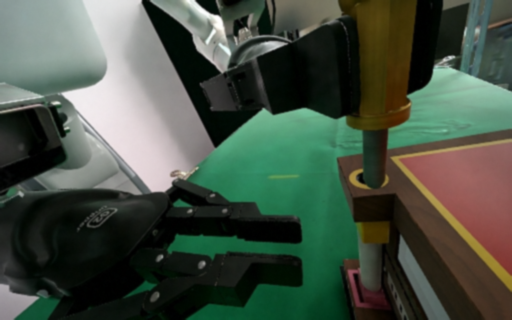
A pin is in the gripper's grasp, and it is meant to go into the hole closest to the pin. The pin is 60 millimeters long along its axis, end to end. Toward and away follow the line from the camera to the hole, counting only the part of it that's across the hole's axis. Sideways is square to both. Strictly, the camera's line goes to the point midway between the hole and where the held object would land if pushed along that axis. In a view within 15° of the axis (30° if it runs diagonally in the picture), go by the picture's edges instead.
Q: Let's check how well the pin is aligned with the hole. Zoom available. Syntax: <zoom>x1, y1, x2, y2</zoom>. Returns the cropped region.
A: <zoom>270, 70, 450, 250</zoom>
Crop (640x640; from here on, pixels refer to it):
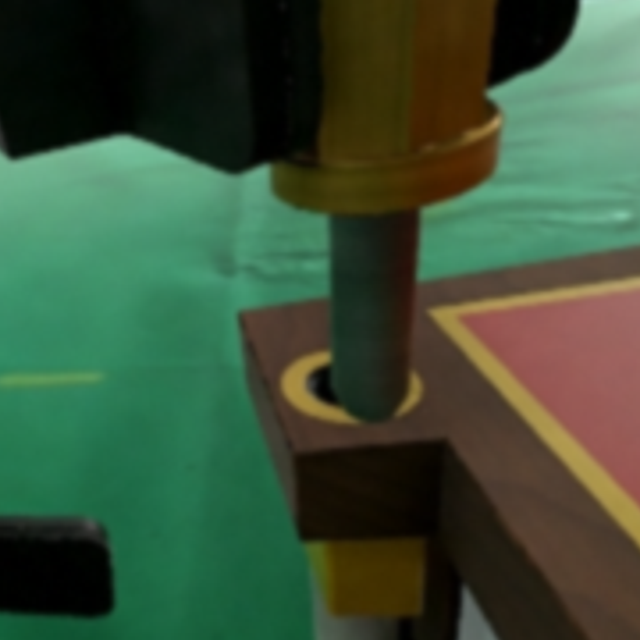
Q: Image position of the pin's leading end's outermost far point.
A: (368, 393)
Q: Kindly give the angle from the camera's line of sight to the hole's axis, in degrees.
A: 52
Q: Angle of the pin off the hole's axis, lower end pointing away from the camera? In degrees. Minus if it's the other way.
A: 1
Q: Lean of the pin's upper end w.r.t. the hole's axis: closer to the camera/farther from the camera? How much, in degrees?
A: 1 degree closer
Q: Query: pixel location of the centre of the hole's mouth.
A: (347, 383)
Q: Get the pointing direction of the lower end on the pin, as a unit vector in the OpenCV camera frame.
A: [0.32, 0.82, 0.47]
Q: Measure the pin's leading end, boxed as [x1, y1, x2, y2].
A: [338, 393, 401, 428]
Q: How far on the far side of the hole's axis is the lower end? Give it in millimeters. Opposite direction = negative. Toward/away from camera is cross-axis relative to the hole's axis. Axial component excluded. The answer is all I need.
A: -10
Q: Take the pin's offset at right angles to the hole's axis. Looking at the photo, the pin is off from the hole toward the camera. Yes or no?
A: Yes
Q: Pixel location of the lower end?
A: (369, 410)
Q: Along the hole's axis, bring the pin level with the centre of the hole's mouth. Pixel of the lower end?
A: (369, 445)
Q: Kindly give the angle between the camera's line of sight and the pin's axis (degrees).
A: 48
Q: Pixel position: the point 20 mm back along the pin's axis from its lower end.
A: (372, 222)
